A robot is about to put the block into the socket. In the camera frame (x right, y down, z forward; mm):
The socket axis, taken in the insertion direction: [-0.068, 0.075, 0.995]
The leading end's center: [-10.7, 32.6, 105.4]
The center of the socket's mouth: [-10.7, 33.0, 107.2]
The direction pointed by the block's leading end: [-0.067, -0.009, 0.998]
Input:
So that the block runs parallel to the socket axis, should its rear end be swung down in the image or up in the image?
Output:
up
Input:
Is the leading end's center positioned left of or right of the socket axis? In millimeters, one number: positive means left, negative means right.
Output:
0
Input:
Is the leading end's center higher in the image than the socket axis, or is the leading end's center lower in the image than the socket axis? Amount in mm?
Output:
0 mm
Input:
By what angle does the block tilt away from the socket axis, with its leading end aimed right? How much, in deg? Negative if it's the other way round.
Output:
0
